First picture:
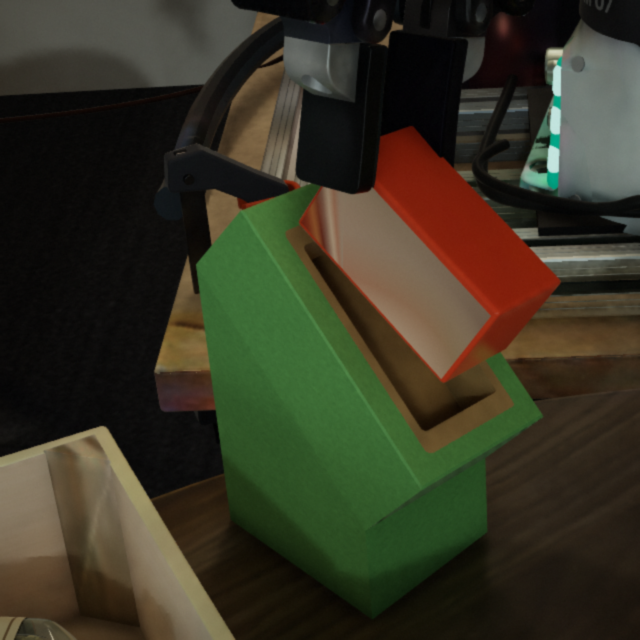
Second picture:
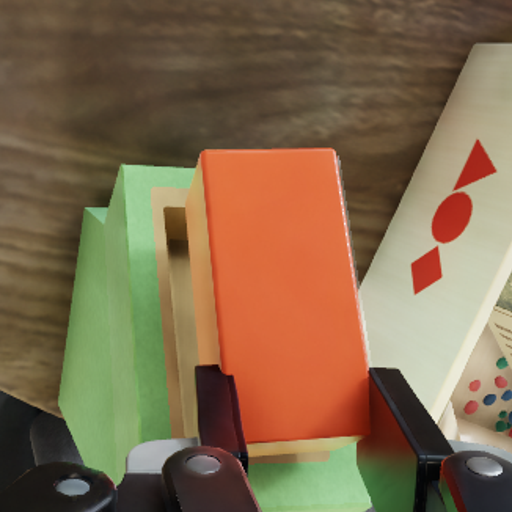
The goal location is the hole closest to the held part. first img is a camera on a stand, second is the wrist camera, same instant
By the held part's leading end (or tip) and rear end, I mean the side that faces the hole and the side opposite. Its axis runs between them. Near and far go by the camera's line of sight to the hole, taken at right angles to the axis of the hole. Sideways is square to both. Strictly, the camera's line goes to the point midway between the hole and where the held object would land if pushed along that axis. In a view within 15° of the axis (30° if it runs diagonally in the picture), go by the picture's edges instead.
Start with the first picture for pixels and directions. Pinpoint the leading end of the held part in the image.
[401, 286]
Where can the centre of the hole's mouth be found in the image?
[400, 319]
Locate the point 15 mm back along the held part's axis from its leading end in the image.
[427, 250]
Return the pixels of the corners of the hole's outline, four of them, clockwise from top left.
[302, 246], [379, 213], [496, 391], [423, 432]
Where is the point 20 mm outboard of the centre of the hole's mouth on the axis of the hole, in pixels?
[438, 285]
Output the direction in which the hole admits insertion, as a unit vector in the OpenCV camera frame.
[-0.46, 0.45, 0.77]
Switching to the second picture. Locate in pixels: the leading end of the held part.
[257, 321]
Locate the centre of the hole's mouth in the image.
[234, 315]
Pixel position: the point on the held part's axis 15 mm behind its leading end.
[273, 304]
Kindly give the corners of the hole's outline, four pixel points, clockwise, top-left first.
[163, 206], [276, 211], [314, 436], [184, 439]
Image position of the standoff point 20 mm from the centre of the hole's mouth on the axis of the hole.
[259, 276]
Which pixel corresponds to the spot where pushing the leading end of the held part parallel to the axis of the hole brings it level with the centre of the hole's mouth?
[245, 338]
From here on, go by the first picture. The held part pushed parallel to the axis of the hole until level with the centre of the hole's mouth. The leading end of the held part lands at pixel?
[383, 303]
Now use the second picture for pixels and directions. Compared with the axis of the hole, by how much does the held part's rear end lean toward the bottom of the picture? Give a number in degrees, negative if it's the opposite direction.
11.1
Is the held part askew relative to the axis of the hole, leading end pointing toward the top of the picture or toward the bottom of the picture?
up
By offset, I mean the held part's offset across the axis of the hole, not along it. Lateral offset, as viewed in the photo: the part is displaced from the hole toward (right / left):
Right
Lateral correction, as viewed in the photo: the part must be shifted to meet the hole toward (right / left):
Left
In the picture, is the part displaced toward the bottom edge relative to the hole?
Yes
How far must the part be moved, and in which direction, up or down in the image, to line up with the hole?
5.9 mm up
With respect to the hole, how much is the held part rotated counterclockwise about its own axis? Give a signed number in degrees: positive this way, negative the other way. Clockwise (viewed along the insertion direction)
1.5
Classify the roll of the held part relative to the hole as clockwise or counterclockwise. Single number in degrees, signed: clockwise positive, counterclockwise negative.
-1.5
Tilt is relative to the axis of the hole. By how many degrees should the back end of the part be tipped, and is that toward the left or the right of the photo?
4.3°, toward the right.
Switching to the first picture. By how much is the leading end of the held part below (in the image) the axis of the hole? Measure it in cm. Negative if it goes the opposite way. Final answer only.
-0.64
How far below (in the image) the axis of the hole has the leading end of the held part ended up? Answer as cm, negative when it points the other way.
-0.64
